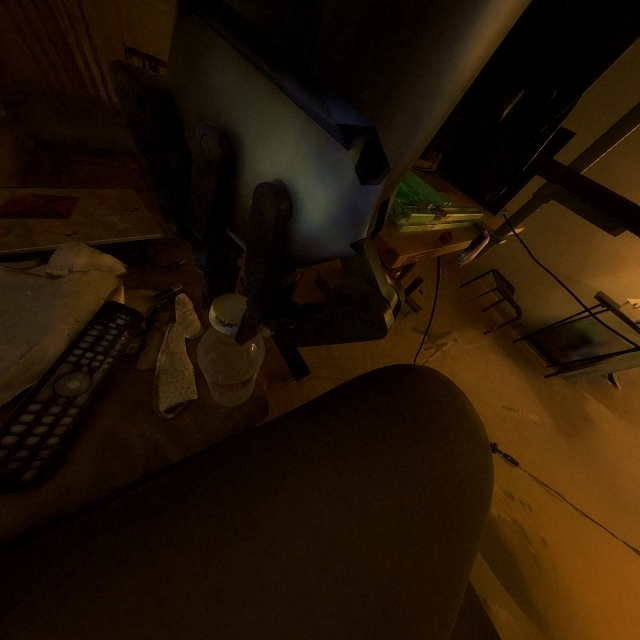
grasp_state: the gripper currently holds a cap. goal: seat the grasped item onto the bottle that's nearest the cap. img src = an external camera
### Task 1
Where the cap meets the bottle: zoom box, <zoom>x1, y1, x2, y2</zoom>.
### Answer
<zoom>190, 280, 290, 380</zoom>
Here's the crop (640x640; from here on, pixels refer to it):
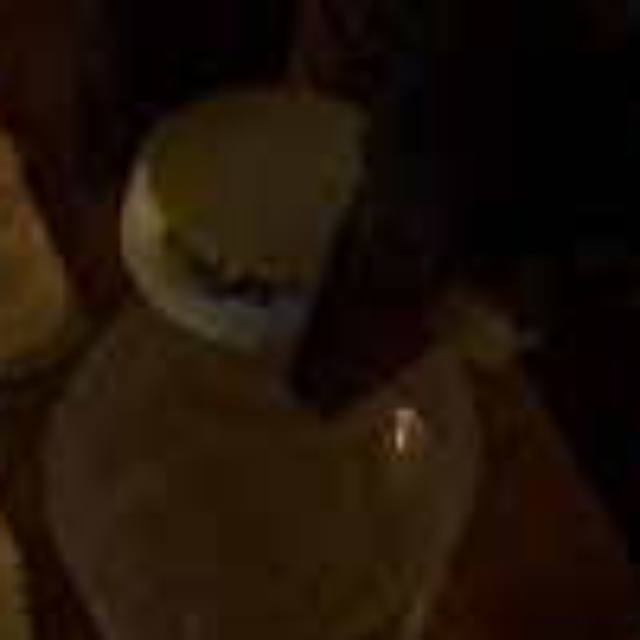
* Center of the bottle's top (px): [275, 310]
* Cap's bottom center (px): [270, 240]
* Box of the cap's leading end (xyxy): [121, 135, 404, 354]
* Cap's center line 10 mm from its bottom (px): [289, 188]
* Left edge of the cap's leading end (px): [120, 225]
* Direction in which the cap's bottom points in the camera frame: [-0.51, 0.54, 0.67]
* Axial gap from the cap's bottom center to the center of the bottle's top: 34.3 mm
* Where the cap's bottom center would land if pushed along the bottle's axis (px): [271, 383]
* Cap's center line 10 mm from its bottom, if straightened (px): [270, 187]
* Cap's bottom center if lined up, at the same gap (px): [274, 160]
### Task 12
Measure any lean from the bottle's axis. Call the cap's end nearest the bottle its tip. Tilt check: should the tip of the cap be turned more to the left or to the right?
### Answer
right
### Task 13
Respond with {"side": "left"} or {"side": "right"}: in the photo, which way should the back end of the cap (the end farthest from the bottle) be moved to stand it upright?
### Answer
{"side": "left"}
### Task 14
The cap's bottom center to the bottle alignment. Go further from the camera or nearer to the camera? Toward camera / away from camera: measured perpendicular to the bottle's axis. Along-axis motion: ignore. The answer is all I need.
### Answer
Further
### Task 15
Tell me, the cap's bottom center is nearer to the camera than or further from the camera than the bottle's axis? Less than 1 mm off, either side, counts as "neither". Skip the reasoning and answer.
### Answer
Nearer
